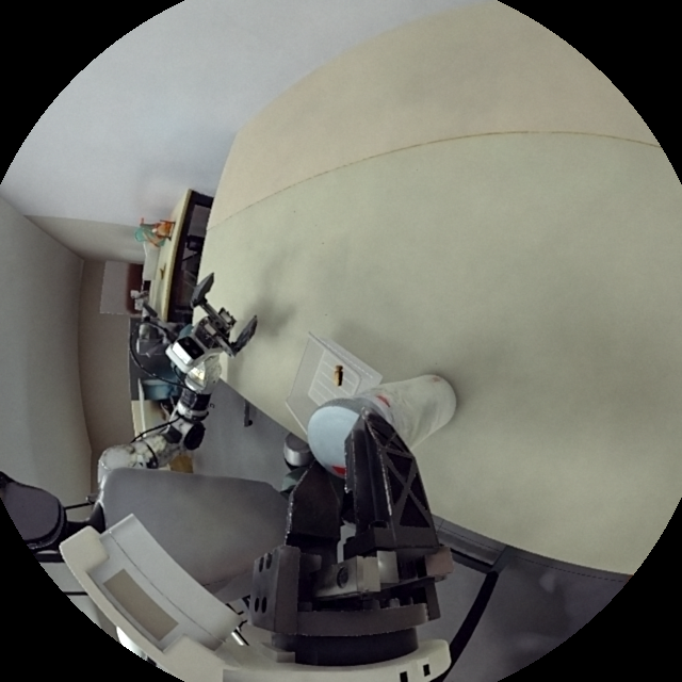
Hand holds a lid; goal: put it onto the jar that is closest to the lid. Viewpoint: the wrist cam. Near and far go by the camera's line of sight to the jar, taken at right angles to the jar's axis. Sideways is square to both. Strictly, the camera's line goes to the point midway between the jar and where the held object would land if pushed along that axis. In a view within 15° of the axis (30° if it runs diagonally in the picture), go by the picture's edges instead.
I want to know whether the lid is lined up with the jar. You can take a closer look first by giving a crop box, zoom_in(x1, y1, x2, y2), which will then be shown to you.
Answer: zoom_in(280, 360, 440, 520)
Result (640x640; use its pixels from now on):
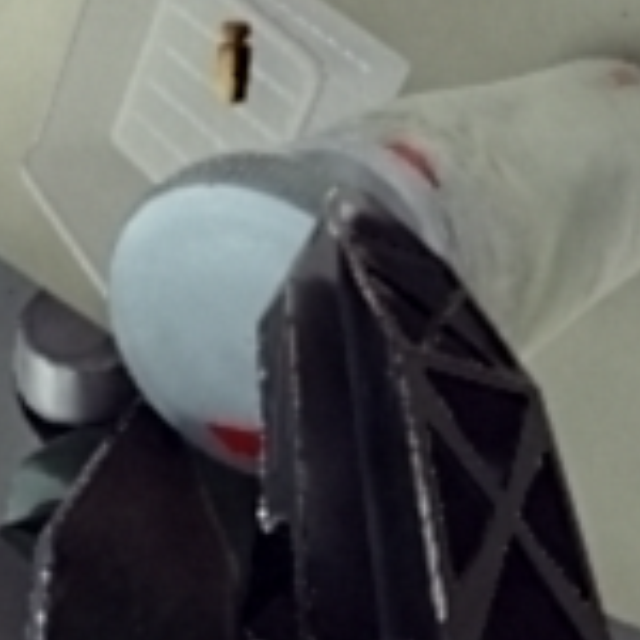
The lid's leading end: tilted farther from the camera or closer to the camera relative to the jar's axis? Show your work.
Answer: Leading end at [280, 312]
10 mm back along its center line: [245, 345]
If it were straight, that would be at [233, 330]
The difference has a component of 4.2 px closer to the camera
At about 5.05 px/mm, that's 4.2 / 5.05 = 0.8 mm
Its tail end leans asin(0.8 / 10) = 5° that way, so its leading end points farther from the camera
So: Farther
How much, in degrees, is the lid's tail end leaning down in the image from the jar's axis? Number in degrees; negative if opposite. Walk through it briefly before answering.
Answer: Leading end at [280, 312]
10 mm back along its center line: [245, 345]
If it were straight, that would be at [233, 330]
The difference has a component of 18.1 px down in the image
At about 7.16 px/mm, that's 18.1 / 7.16 = 2.5 mm
Its tail end leans asin(2.5 / 10) = 14° that way, so its leading end points up in the image
So: 14
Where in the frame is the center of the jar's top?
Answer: [319, 289]
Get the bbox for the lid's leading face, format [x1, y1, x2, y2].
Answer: [137, 150, 447, 455]
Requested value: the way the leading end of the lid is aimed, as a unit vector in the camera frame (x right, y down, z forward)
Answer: [0.50, -0.15, 0.85]
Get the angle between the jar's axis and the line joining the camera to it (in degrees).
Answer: 41°
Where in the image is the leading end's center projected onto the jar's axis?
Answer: [286, 301]
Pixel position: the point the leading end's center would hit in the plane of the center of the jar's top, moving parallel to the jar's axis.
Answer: [312, 299]
